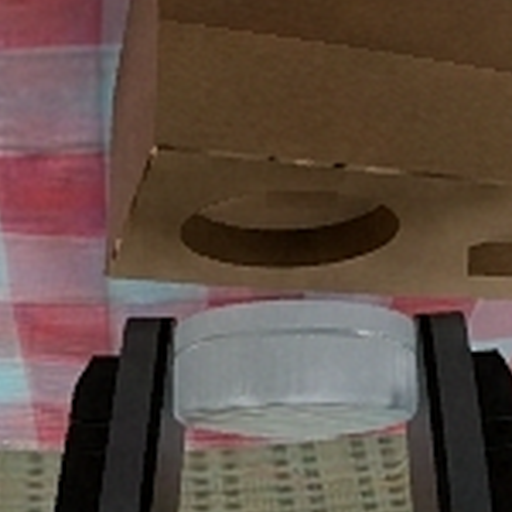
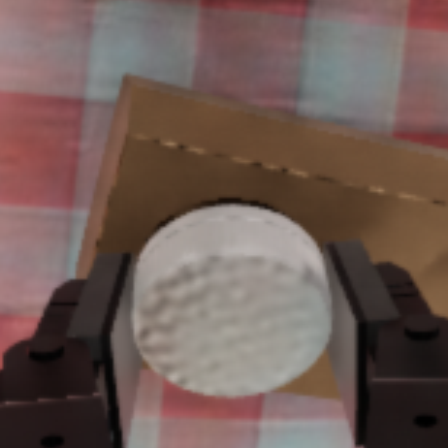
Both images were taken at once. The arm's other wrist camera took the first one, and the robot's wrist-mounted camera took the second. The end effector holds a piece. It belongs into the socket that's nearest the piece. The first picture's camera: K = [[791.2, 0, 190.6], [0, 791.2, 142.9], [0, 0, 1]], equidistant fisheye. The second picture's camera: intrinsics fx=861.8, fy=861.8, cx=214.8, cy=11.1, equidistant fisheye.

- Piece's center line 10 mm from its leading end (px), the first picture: (295, 399)
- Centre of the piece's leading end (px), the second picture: (230, 283)
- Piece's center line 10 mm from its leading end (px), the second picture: (232, 318)
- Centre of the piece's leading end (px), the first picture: (295, 333)
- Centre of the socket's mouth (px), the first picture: (289, 234)
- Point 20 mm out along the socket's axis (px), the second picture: (231, 334)
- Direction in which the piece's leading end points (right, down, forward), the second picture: [-0.02, -0.34, 0.94]
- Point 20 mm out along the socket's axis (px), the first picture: (293, 347)

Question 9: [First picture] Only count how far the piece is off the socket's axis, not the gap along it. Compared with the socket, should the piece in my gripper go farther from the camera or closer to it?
It should go farther from the camera.
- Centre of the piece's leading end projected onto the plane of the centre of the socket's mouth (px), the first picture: (290, 203)
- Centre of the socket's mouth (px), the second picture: (226, 271)

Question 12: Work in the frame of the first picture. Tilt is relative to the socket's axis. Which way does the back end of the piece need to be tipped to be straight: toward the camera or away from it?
The back end needs to be tipped away from the camera.
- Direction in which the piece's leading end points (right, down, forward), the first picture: [0.04, -0.88, 0.48]

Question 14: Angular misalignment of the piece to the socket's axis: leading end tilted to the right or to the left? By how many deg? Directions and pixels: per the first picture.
Right, 1°
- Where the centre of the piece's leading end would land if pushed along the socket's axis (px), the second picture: (224, 219)
